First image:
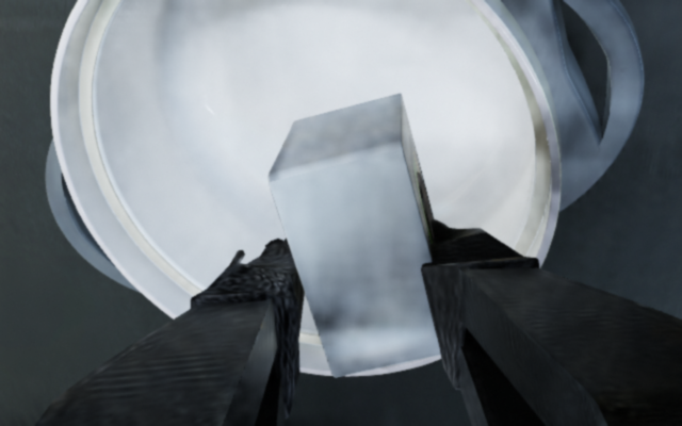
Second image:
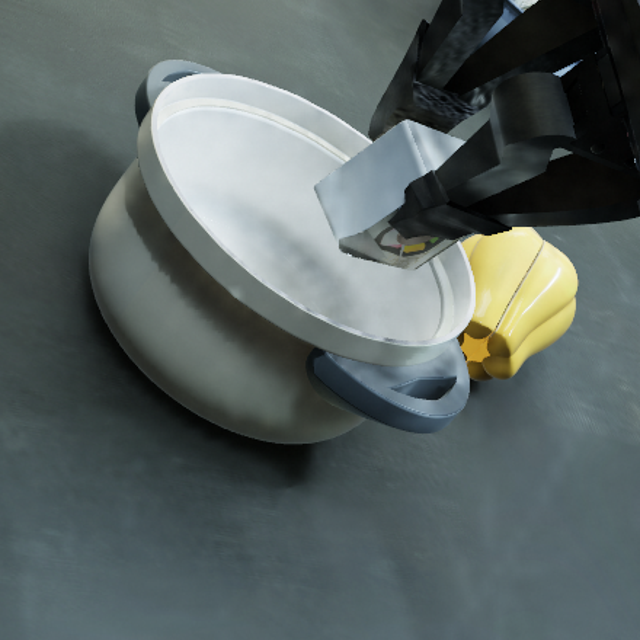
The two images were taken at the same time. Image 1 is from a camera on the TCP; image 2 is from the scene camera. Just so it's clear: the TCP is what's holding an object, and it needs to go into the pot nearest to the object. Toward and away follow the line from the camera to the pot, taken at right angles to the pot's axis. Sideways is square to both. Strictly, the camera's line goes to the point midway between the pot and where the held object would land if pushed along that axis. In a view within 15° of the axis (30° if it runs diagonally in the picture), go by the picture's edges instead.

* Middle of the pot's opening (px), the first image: (290, 180)
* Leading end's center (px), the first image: (372, 193)
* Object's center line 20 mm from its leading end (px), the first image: (369, 230)
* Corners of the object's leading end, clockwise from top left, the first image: (295, 118), (401, 91), (445, 263), (347, 285)
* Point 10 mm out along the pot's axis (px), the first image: (276, 203)
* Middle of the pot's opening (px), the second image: (320, 201)
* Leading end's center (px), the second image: (362, 230)
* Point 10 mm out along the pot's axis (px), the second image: (337, 178)
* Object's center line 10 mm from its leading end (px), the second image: (387, 213)
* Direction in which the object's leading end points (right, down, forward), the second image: [-0.72, 0.53, 0.44]
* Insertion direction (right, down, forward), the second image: [-0.54, 0.72, 0.42]
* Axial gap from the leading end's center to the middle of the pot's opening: 8 mm
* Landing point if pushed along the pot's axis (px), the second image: (347, 250)
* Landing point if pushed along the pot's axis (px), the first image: (380, 173)

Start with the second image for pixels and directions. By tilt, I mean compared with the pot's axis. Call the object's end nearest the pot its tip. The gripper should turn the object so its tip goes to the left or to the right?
So the tip goes to the right.

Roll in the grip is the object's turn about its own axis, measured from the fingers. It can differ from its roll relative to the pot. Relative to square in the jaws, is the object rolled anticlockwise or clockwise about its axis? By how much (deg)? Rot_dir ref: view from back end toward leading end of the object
12.0° anticlockwise

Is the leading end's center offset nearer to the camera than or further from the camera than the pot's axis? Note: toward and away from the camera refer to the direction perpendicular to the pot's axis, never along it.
Nearer

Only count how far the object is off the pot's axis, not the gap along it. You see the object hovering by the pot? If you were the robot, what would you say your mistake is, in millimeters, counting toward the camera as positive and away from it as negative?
+14 mm

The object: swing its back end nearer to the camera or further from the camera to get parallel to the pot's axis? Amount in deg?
1.4° further

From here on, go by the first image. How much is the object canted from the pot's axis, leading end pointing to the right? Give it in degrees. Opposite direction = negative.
-4.4

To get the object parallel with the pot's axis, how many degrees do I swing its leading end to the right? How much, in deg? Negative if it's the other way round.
+4.4

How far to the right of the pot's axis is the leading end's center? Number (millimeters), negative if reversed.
+17

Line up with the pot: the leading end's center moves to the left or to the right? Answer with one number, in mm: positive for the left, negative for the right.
+17
